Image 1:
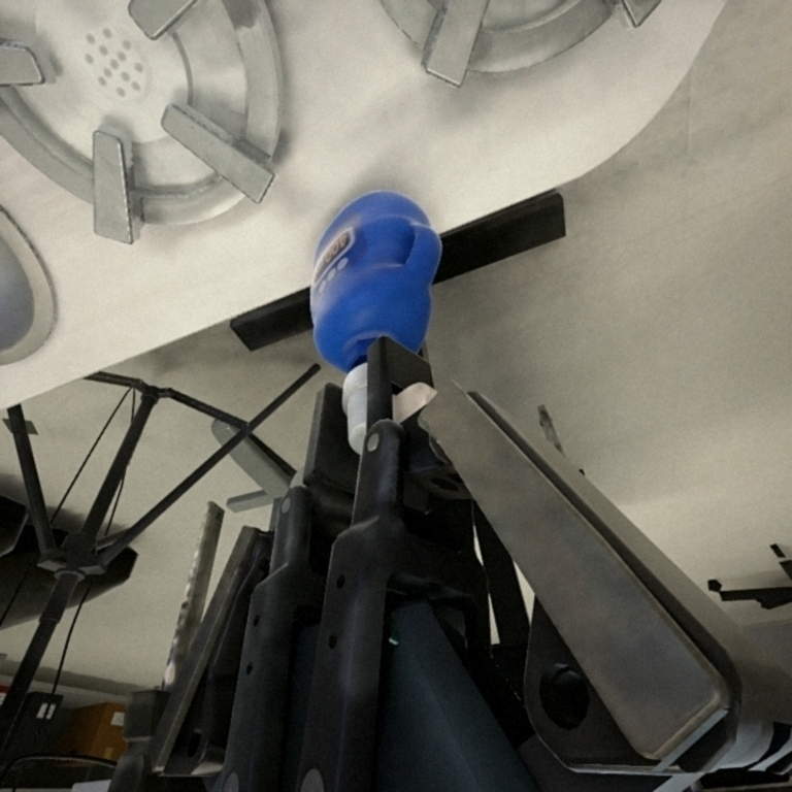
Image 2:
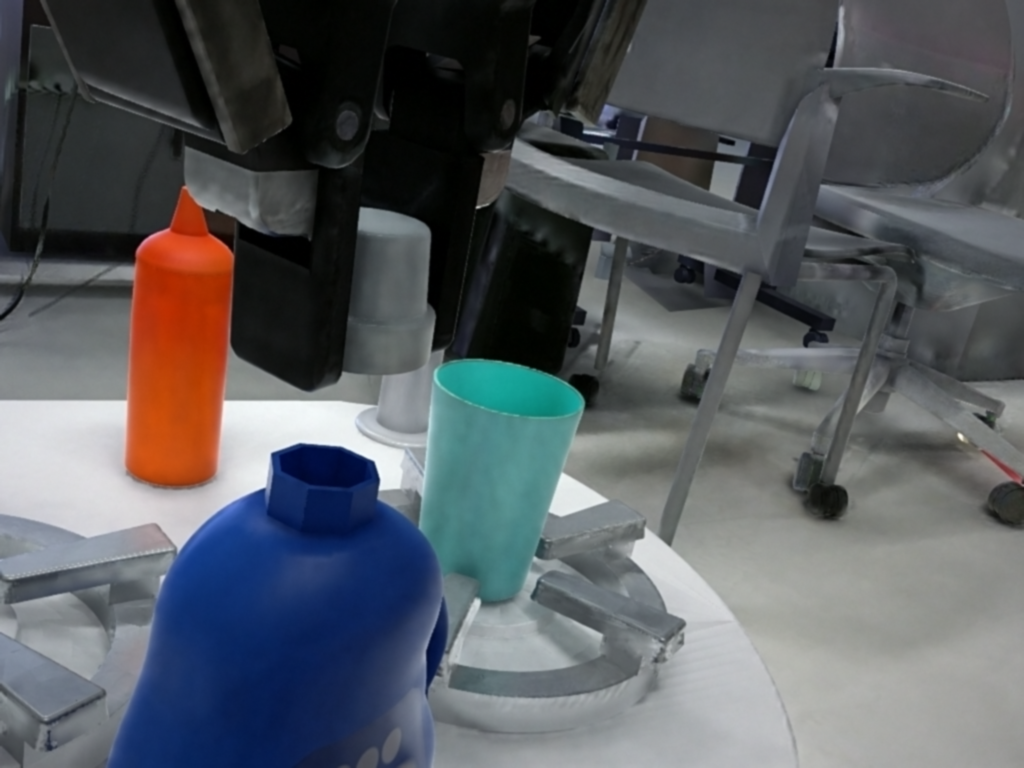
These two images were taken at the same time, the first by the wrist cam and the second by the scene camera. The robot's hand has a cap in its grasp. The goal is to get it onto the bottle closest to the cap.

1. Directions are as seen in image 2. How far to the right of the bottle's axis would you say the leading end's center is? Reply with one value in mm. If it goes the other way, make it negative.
2.6
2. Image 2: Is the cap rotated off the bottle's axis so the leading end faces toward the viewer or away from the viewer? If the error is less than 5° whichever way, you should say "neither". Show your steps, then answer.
If it were straight, the cap would be seen about 71° from end-on
It's seen about 71° from end-on
Its tail end leans 71 - 71 = 0°
Answer: neither
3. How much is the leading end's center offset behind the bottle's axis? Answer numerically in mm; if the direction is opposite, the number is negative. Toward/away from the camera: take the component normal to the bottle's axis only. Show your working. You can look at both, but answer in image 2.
Image 2: leading end at (359, 350), bottle at (325, 466)
Image 1: leading end at (380, 387), bottle at (372, 370)
Let g be the gap along the axis, d the offset away from image 2's camera, and s the offset to the right in image 2
s ≈ 2.6 mm
In image 2 it looks 21.0 mm out along the axis: 0.91 g + 0.42 d = 21.0
In image 1 it looks 6.1 mm out along the axis: 0.66 g - 0.75 d = 6.1
Solving: g = 19.1 mm, d = 8.7 mm
Answer: 8.7
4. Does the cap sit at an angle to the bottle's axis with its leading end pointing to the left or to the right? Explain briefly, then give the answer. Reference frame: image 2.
Leading end at (359, 350)
20 mm back along its center line: (373, 240)
If it were straight, that would be at (376, 241)
The difference has a component of 3.8 px to the left
At about 5.92 px/mm, that's 3.8 / 5.92 = 0.6 mm
Its tail end leans asin(0.6 / 20) = 2° that way, so its leading end points to the right
Answer: right
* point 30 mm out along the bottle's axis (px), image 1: (373, 428)
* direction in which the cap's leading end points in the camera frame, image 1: [-0.03, -0.71, 0.71]
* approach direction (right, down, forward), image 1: [-0.06, -0.70, 0.71]
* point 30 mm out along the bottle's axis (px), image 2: (350, 303)
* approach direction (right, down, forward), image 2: [-0.20, 0.92, 0.33]
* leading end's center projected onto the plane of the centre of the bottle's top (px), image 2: (343, 448)
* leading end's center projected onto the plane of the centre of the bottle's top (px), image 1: (378, 352)
